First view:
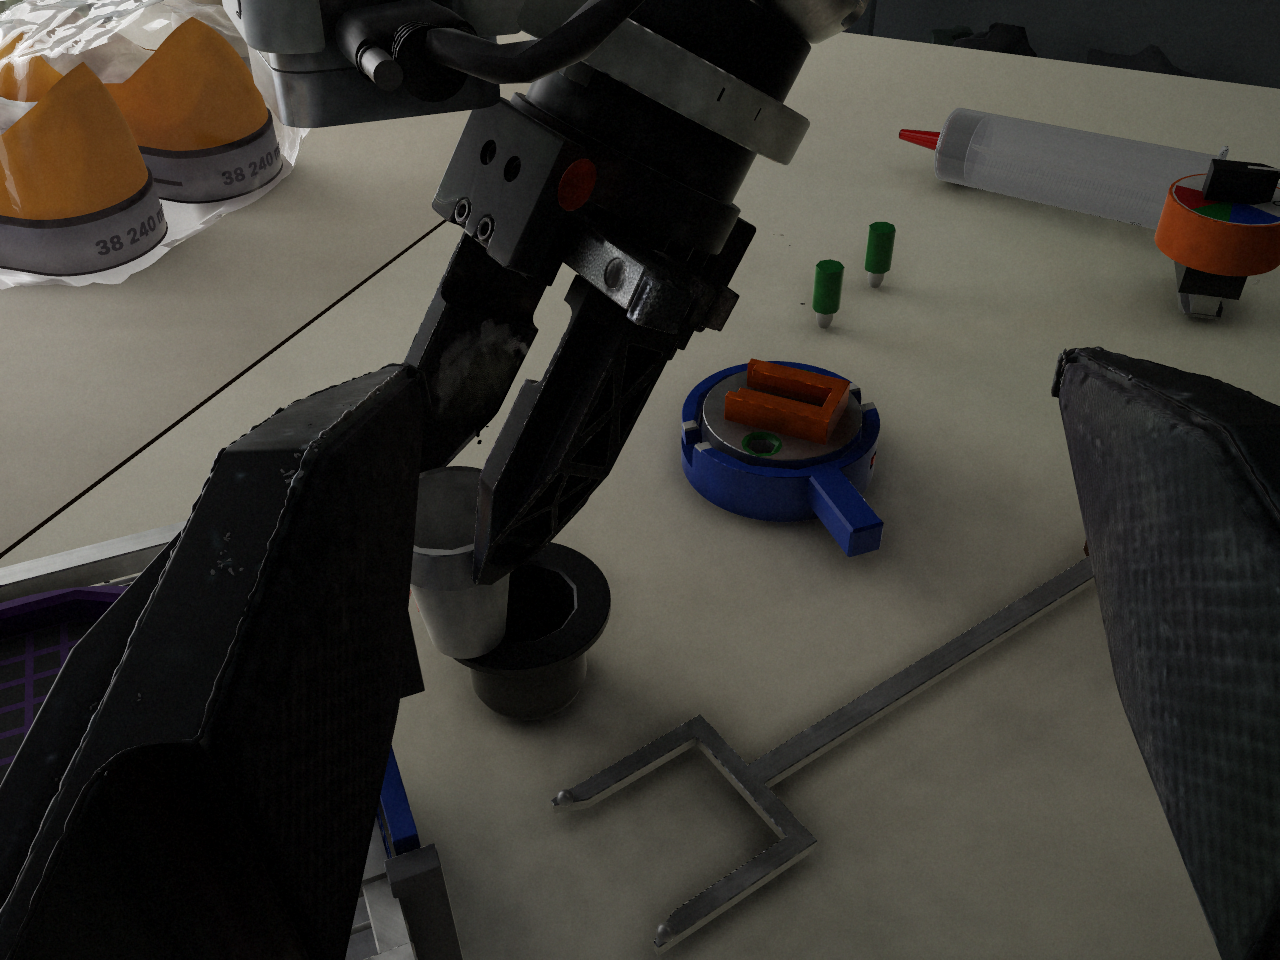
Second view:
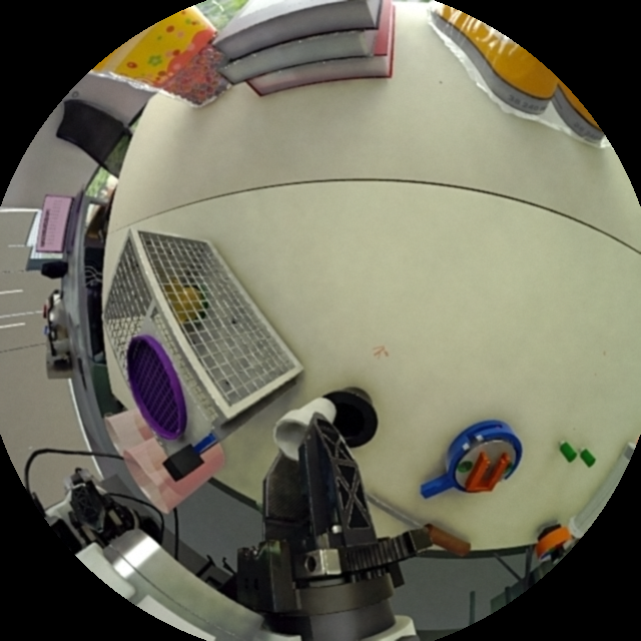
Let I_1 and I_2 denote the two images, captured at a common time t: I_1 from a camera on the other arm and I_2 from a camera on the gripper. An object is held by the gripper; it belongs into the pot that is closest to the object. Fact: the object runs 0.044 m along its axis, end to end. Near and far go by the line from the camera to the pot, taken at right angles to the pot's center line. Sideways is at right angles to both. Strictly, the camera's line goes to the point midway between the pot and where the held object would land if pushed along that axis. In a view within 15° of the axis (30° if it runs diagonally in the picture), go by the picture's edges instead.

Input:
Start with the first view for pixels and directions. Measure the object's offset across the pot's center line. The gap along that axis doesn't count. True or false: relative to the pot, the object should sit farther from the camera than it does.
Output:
True

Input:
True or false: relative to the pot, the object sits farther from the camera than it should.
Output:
False

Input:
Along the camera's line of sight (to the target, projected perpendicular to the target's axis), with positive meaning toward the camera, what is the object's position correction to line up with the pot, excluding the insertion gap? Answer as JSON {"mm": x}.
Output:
{"mm": -9}

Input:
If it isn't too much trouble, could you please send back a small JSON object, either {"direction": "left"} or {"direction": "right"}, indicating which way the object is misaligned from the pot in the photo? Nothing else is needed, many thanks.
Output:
{"direction": "left"}

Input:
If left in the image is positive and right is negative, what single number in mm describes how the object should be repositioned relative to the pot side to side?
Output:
-15 mm

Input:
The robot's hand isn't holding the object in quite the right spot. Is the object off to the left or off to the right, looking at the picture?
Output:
It's off to the left.
